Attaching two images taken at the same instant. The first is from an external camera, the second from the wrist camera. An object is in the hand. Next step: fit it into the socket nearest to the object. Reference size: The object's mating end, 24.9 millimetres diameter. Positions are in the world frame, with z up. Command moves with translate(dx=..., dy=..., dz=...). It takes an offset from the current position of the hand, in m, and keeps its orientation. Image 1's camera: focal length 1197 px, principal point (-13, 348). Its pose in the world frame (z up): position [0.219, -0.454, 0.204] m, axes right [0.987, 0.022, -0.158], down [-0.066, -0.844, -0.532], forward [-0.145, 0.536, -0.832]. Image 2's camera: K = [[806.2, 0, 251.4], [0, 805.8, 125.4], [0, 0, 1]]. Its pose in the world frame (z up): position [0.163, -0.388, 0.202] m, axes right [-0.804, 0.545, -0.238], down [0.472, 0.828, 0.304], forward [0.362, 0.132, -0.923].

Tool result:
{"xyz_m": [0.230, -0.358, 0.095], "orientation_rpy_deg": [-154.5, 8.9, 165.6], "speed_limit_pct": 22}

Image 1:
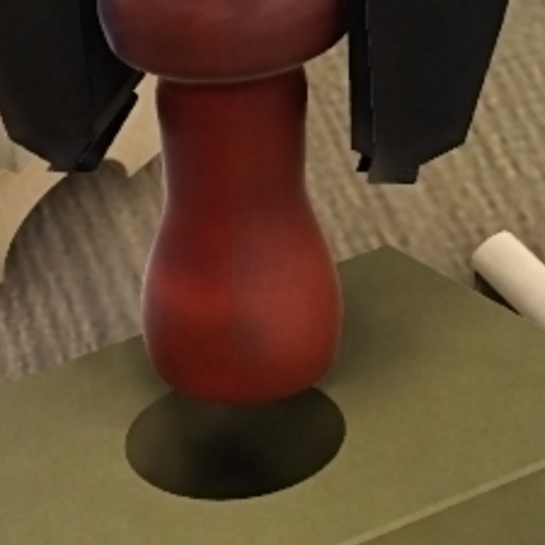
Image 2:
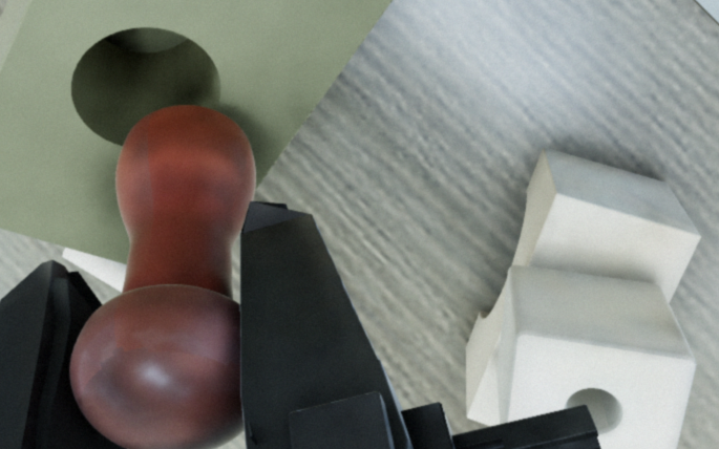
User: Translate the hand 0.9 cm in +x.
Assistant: translate(dx=0.009, dy=0.000, dz=0.000)
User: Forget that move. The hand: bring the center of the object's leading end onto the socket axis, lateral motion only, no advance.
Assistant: translate(dx=-0.003, dy=-0.013, dz=0.006)
